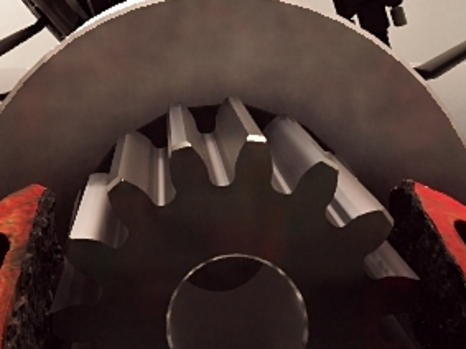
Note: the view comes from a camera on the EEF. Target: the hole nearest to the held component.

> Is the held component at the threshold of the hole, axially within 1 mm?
yes
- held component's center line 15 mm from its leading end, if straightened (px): (227, 286)
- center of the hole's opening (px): (222, 262)
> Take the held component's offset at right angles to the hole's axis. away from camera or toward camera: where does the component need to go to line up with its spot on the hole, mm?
away from camera, 3.9 mm
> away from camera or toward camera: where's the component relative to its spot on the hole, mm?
toward camera, 3.9 mm
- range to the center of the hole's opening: 11.3 cm
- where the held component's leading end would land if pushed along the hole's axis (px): (216, 236)
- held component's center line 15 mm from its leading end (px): (227, 284)
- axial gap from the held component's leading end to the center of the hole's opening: 0.8 mm
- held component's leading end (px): (217, 238)
